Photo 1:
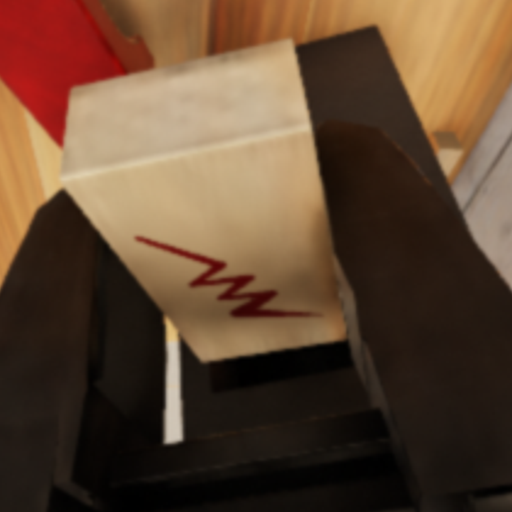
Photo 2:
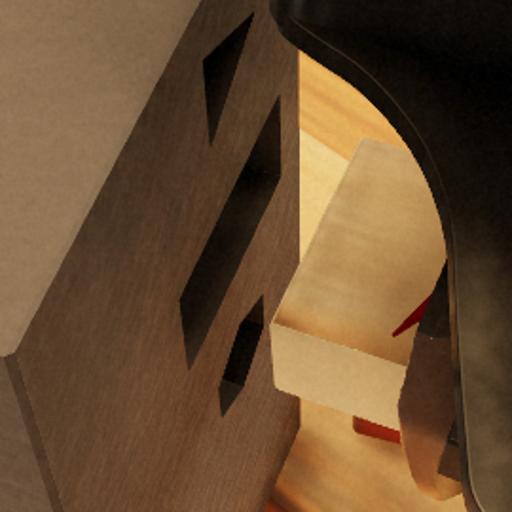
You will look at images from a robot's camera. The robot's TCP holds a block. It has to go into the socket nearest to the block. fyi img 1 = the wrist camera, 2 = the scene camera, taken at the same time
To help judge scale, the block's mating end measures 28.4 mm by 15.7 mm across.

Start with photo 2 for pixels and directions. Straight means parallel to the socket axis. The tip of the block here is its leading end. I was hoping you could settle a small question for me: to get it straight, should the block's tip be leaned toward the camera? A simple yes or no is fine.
Yes

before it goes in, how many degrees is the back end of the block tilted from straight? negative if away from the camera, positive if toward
+4°
